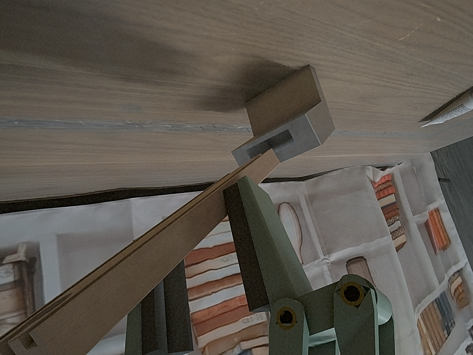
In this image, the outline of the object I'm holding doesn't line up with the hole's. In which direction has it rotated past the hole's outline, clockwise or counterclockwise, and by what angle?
Counterclockwise, 4°.

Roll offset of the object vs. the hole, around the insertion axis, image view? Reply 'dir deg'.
ccw 4

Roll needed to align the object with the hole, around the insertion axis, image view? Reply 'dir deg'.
cw 4

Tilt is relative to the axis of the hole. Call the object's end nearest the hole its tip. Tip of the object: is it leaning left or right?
Left.

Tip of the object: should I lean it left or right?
Right.

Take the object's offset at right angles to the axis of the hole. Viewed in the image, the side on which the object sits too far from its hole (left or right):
Right

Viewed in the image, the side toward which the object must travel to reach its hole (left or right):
Left

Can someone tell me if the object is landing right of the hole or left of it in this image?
It's landing right of it.

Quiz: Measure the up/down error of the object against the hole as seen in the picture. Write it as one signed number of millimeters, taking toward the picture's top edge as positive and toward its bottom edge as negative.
-4.3 mm

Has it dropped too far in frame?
Yes

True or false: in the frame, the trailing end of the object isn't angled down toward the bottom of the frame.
True

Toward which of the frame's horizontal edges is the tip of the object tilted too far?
Toward the bottom edge

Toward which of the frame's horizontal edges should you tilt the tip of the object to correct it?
Toward the top edge
